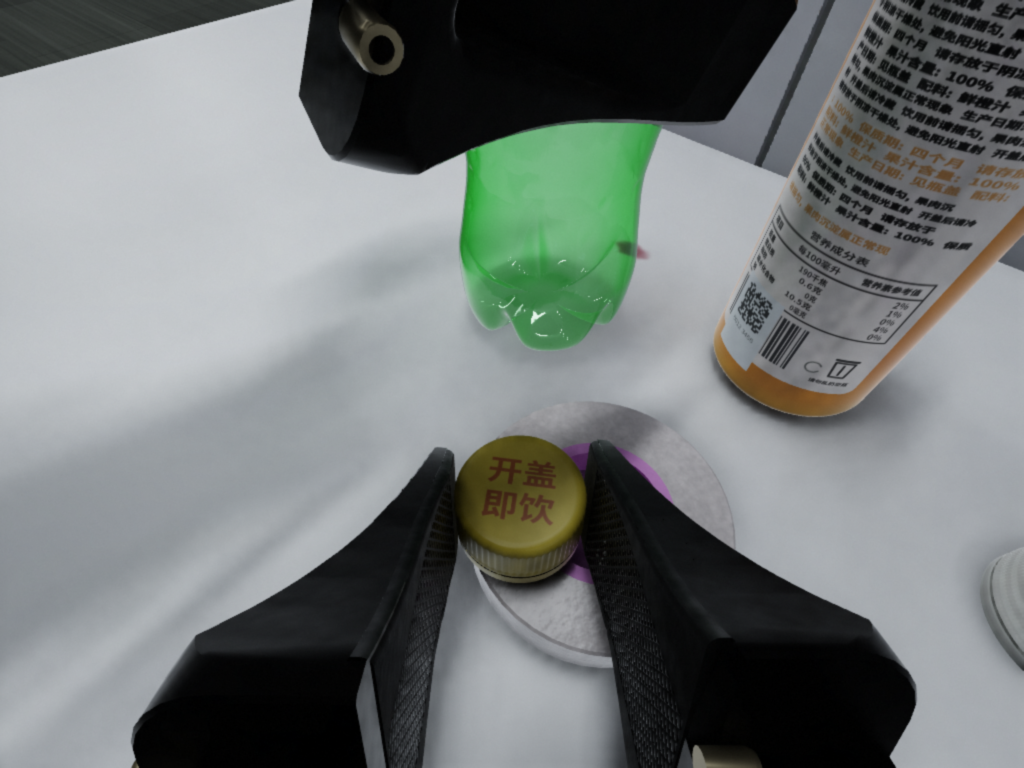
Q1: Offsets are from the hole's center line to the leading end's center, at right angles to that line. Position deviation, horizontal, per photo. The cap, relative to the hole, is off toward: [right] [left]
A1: Left
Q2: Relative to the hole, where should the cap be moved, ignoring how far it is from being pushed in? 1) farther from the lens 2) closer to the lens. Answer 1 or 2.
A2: 1
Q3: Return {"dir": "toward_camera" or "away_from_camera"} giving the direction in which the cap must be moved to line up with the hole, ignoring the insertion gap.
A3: {"dir": "away_from_camera"}
